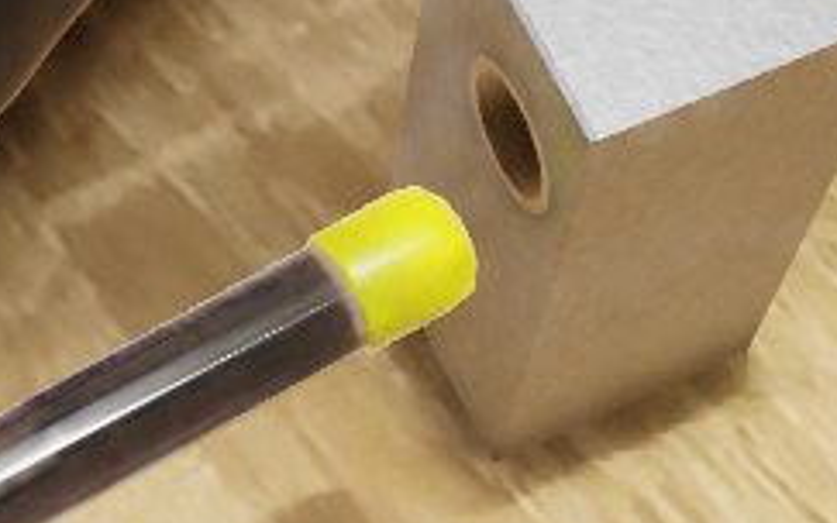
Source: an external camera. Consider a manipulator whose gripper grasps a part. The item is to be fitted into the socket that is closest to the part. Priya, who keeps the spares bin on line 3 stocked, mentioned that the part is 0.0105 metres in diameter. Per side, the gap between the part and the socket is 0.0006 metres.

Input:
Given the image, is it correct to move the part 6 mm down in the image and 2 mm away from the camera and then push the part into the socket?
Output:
No. That move goes the wrong way. Swing the part's tail end 6 deg up in the image and 5 deg away from the camera, pivoting on its leading end. Shift the part 6 mm up in the image and 2 mm away from the camera. Then guide it straight in.
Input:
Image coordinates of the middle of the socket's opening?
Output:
(508, 135)
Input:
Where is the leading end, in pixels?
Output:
(450, 234)
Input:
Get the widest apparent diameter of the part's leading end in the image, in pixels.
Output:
123 px
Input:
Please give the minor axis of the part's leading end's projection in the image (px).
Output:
41 px
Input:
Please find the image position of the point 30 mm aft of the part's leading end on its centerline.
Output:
(121, 416)
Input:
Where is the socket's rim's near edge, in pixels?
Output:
(528, 126)
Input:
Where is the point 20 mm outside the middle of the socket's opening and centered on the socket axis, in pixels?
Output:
(285, 225)
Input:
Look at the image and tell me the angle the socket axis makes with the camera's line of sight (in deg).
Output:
73 deg
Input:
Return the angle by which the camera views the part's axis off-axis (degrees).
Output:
70 deg
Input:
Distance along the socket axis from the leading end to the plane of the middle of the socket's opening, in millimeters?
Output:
8 mm
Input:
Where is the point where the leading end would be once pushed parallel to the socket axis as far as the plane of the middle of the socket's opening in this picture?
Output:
(542, 196)
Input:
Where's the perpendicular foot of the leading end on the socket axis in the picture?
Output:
(417, 171)
